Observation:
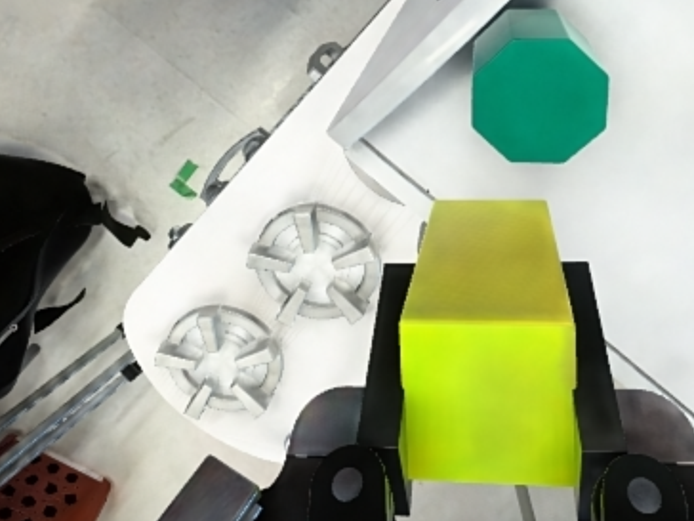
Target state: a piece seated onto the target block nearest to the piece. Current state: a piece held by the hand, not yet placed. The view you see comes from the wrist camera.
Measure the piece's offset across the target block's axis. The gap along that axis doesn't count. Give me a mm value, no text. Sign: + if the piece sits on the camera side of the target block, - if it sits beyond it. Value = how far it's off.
-32.5

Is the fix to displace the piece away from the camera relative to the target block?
No

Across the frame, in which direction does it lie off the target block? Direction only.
left

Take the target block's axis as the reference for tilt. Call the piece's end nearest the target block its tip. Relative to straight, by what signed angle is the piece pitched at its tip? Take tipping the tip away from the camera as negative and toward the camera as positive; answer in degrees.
-9.4°
